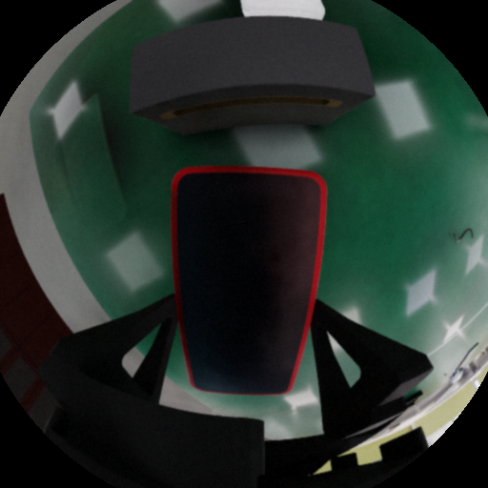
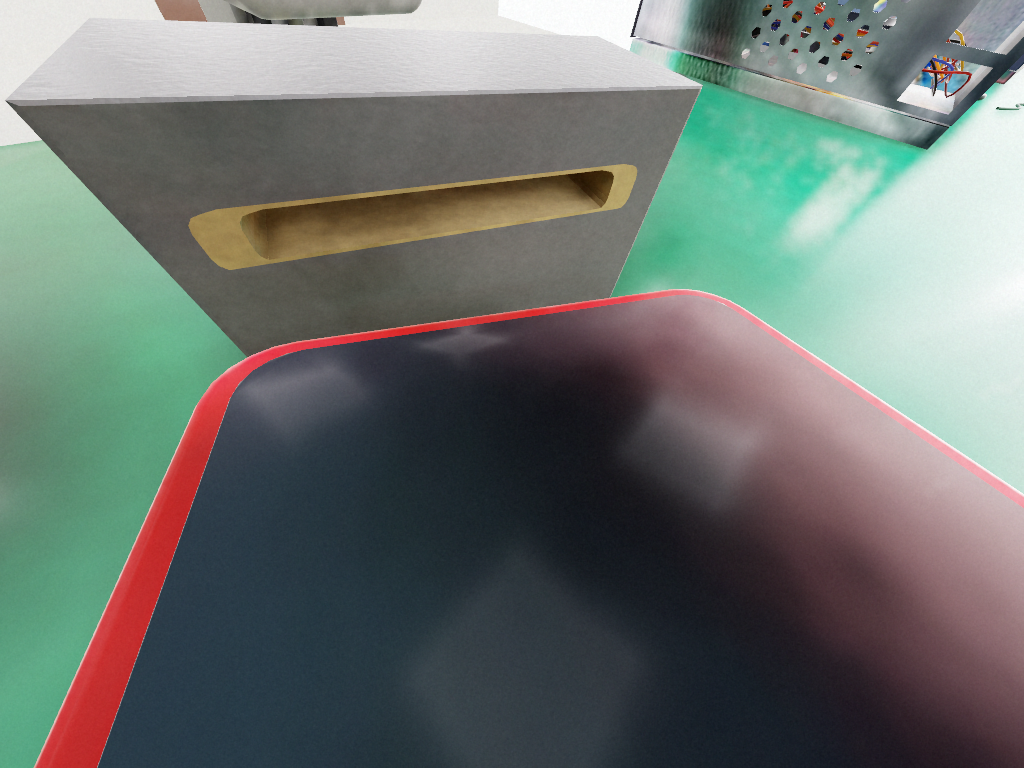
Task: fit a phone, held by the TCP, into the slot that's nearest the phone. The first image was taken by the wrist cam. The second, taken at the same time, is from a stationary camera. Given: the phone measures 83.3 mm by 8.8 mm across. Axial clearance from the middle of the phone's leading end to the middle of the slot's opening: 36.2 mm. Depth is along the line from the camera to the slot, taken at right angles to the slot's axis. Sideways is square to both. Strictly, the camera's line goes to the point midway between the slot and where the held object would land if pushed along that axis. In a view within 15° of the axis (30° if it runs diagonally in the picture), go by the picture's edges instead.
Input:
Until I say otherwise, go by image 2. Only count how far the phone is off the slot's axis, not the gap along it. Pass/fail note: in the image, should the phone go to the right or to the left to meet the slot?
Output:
To the right

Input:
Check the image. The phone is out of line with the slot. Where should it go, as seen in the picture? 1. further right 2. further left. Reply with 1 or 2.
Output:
1

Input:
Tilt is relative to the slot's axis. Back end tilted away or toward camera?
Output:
toward

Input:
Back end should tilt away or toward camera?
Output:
away

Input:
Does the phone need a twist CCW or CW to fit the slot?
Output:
It needs a 2° twist CCW.
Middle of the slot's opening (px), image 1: x=250, y=101
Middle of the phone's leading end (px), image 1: x=249, y=167
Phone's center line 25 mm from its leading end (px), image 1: x=248, y=214
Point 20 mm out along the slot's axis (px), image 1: x=253, y=136
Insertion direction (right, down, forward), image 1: [-0.08, -0.93, -0.36]
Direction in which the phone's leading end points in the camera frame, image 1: [0.03, -0.98, -0.18]
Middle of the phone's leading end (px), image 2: x=509, y=327
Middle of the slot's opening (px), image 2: x=460, y=209
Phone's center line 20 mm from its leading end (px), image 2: x=557, y=411
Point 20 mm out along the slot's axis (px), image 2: x=493, y=261
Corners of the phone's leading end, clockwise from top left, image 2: x=256, y=341, x=687, y=283, x=670, y=318, x=282, y=383
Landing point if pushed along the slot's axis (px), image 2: x=446, y=218
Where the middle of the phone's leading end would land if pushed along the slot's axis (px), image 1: x=244, y=102
